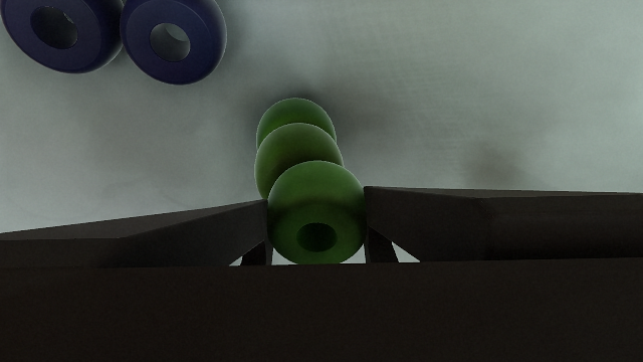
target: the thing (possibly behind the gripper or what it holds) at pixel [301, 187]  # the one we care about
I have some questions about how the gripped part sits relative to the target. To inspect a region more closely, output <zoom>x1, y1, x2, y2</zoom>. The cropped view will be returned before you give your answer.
<zoom>220, 60, 420, 260</zoom>
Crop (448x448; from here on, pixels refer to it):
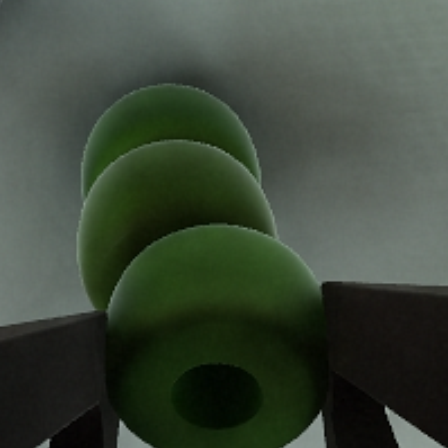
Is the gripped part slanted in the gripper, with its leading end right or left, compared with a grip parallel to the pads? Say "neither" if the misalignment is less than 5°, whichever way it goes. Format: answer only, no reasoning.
neither
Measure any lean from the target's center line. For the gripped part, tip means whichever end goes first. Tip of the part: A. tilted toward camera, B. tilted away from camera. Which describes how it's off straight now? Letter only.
B
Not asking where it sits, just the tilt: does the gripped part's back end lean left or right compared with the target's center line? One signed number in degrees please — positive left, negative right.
6
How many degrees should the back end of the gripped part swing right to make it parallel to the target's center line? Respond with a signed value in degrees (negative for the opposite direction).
6
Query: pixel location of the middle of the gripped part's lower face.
(218, 299)
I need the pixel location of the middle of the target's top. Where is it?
(182, 285)
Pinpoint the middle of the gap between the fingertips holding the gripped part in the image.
(218, 344)
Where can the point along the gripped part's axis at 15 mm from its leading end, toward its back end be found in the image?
(217, 377)
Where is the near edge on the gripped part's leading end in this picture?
(210, 218)
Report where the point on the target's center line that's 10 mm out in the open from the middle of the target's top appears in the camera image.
(187, 334)
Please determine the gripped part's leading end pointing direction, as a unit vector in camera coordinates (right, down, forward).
[0.01, -0.60, 0.80]
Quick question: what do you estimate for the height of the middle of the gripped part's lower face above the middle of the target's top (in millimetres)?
3.5 mm
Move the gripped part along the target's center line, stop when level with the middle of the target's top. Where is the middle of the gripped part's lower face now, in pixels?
(216, 282)
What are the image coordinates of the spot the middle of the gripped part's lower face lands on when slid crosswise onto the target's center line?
(183, 301)
